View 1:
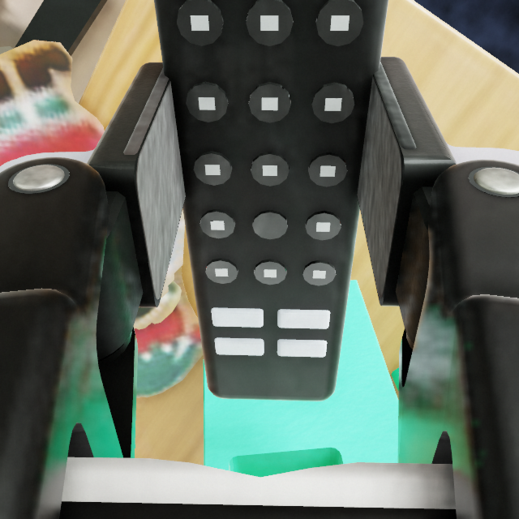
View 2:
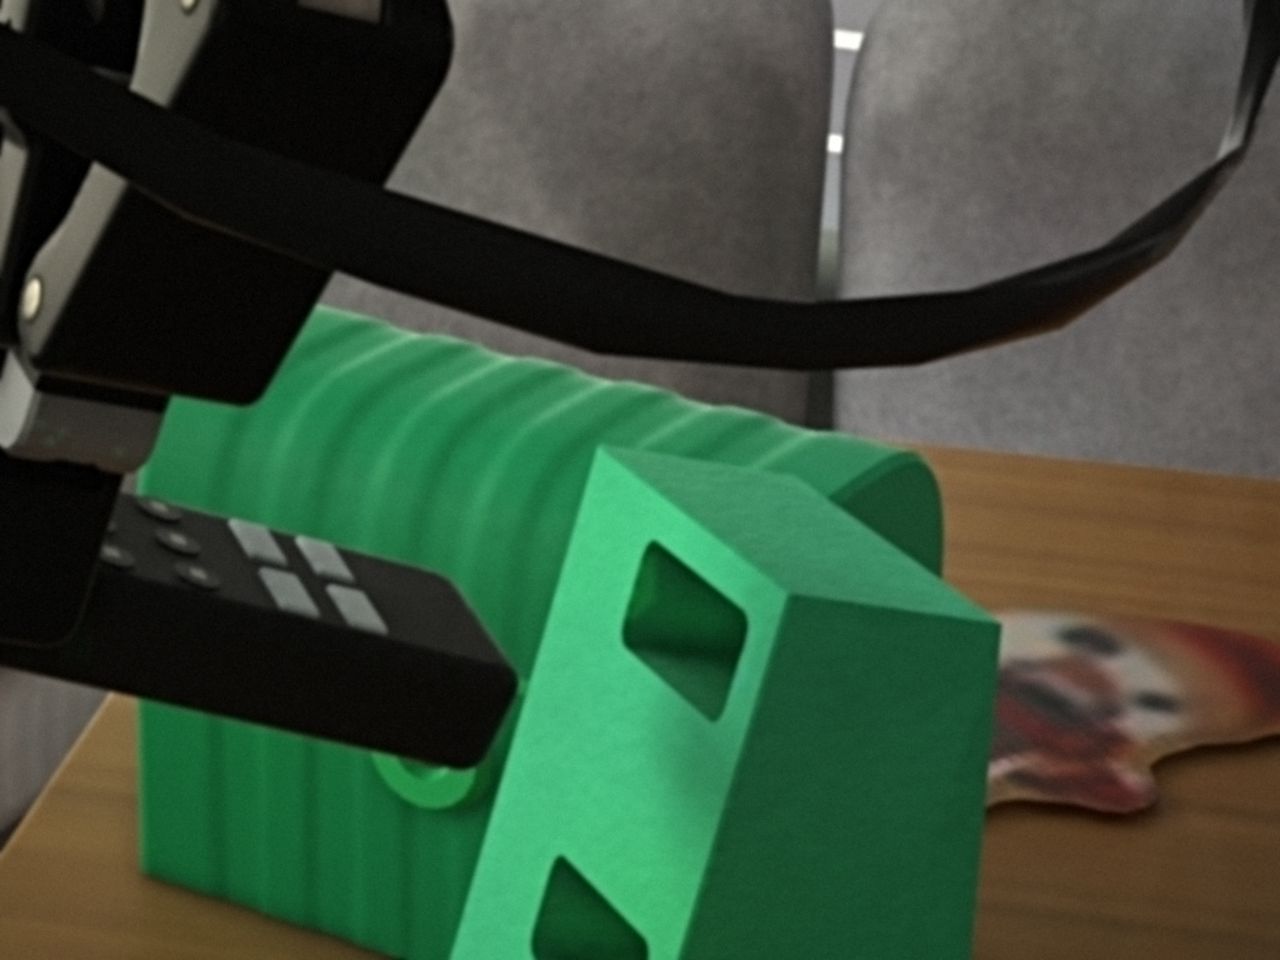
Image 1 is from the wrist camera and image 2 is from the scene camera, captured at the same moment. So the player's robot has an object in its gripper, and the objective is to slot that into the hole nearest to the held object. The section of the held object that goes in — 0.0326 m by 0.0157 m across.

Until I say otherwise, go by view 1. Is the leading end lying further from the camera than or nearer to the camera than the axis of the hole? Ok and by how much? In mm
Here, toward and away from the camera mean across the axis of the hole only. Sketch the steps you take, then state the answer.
View 1: leading end at (271, 378), hole at (287, 476)
View 2: leading end at (472, 675), hole at (682, 629)
Let g be the gap along the axis, d the offset away from view 1's camera, and s the offset to the right in view 1
s ≈ -3.9 mm
In view 1 it looks 24.1 mm out along the axis: 0.52 g + 0.85 d + 0.02 s = 24.1
In view 2 it looks 27.3 mm out along the axis: 0.87 g + 0.19 d + 0.46 s = 27.3
Solving: g = 31.4 mm, d = 9.2 mm
Answer: 9.2 mm further
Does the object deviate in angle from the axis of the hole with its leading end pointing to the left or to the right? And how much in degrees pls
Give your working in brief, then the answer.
Leading end at (271, 378)
50 mm back along its center line: (271, 236)
If it were straight, that would be at (267, 221)
The difference has a component of 3.9 px to the right
At about 4.85 px/mm, that's 3.9 / 4.85 = 0.8 mm
Its back end leans asin(0.8 / 50) = 1° that way, so its leading end points to the left
Answer: 1° left
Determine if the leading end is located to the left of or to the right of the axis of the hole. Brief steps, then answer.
Leading end at (271, 378), hole at (287, 476)
Gap along the axis ≈ 31.5 mm
Pushed straight in, it lands at (273, 448)
Its miss has a component of 13.5 px to the left
Scale that way ≈ 3.43 px/mm
Offset = 13.5 / 3.43 = 3.9 mm
Answer: Left
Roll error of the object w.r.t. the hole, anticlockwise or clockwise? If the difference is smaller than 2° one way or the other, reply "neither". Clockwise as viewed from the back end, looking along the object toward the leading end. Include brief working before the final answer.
Across its leading end, its midline runs from (215, 377) to (328, 380)
Matched to the hole, that would run from (215, 383) to (327, 374)
So it's rolled about 7° clockwise
Answer: Clockwise
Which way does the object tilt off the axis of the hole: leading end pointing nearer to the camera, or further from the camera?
Further
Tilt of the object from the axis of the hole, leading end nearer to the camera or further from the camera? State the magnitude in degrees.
6° further
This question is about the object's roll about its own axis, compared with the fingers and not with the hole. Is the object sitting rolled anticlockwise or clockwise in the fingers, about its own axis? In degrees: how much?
1° clockwise
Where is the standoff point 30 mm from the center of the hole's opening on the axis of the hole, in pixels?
(287, 410)
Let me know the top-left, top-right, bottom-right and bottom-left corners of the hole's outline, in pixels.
(228, 456), (339, 446), (351, 498), (230, 510)
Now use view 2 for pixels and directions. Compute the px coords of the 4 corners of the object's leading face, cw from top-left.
(458, 577), (532, 681), (487, 777), (415, 669)
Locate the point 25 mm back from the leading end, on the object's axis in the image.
(309, 635)
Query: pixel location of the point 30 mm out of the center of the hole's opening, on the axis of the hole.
(492, 603)
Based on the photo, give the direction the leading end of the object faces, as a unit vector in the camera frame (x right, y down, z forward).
[0.84, 0.23, 0.50]
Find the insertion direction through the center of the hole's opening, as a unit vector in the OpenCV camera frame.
[0.87, 0.14, 0.48]
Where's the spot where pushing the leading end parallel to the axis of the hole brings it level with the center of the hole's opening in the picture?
(673, 700)
